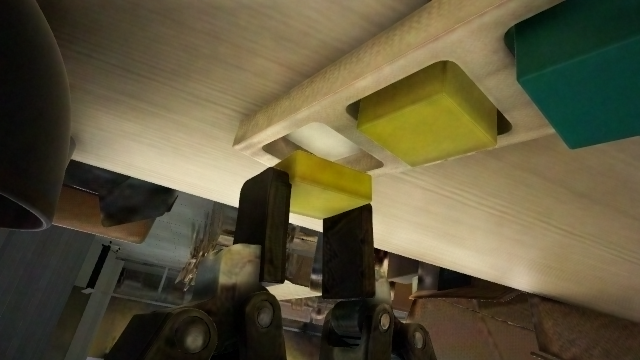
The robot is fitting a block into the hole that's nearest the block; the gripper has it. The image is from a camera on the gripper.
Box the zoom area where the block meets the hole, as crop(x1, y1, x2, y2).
crop(180, 0, 470, 290)
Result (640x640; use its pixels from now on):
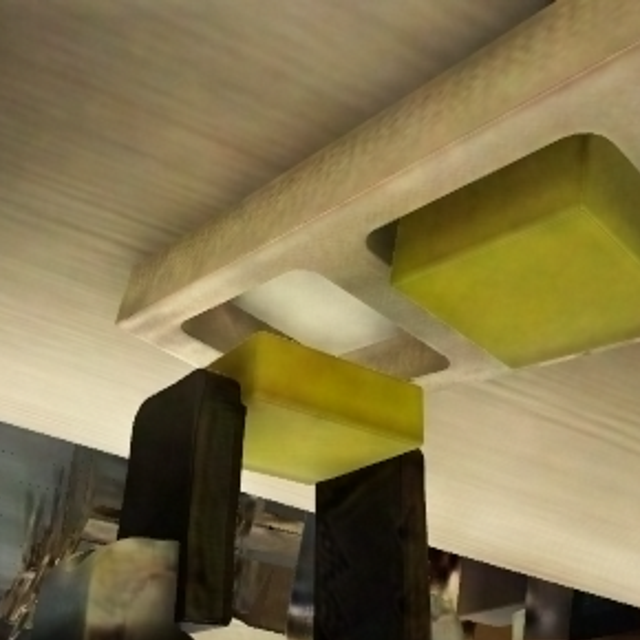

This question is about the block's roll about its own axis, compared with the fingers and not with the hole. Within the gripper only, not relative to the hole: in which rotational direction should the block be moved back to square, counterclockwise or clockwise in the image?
Clockwise

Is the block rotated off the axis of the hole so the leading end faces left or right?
left

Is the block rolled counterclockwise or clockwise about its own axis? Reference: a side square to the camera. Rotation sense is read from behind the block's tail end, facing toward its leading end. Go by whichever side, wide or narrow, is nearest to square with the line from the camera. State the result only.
clockwise

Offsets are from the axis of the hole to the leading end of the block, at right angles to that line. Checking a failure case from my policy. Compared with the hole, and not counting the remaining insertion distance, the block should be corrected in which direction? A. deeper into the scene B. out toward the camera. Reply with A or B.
A

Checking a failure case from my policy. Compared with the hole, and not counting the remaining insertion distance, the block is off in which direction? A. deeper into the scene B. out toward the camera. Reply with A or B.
B

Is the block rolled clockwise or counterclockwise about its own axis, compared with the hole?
counterclockwise

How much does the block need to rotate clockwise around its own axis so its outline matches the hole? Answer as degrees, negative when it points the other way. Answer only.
6
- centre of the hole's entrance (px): [312, 346]
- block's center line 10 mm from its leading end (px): [287, 443]
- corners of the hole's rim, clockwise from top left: [172, 326], [303, 264], [459, 366], [319, 404]
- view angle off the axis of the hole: 63 deg
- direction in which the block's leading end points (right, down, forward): [0.04, -0.92, 0.38]
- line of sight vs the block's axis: 67 deg
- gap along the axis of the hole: 15 mm
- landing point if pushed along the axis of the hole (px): [306, 314]
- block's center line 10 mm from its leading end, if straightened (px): [279, 442]
